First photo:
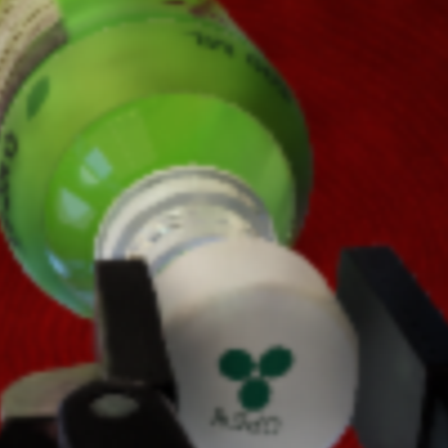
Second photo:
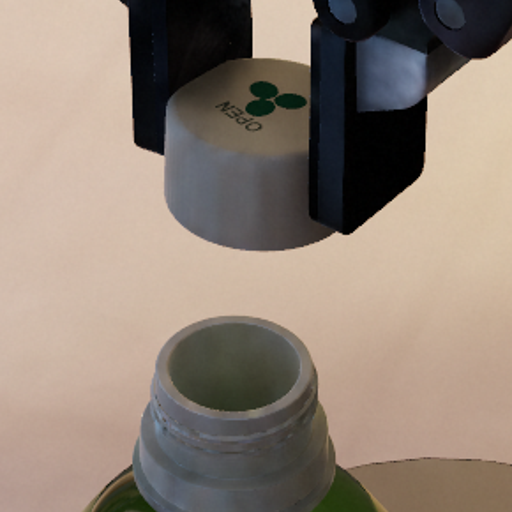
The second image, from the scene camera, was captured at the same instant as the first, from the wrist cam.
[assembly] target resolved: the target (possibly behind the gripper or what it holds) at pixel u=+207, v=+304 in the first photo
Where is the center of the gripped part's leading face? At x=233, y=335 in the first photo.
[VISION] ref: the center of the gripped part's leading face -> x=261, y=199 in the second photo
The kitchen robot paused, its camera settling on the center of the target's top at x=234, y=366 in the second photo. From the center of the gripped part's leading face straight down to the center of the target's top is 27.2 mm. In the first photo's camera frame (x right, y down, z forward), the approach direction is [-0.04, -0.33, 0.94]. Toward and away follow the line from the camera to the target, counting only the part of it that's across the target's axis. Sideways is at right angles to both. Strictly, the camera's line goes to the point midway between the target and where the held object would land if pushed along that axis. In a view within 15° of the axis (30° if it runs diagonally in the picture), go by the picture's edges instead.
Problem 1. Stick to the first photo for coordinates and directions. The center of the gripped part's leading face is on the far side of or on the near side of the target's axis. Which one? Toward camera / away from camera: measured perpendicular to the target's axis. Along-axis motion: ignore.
near side

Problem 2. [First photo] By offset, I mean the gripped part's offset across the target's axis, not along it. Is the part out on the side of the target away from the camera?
No

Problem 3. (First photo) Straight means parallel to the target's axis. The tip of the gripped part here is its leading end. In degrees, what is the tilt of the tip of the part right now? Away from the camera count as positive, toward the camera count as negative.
+6°

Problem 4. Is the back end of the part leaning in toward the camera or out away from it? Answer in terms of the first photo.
toward
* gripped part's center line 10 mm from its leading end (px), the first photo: x=245, y=365
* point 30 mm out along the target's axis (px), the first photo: x=246, y=398
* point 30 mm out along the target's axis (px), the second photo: x=234, y=220
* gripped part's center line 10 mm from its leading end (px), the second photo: x=262, y=146
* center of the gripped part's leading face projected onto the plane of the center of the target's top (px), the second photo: x=260, y=331
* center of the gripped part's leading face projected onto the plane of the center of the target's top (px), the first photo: x=198, y=255

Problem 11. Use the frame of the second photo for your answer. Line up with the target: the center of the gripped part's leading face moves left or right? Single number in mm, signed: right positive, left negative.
-4.1

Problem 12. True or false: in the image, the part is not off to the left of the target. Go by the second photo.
True
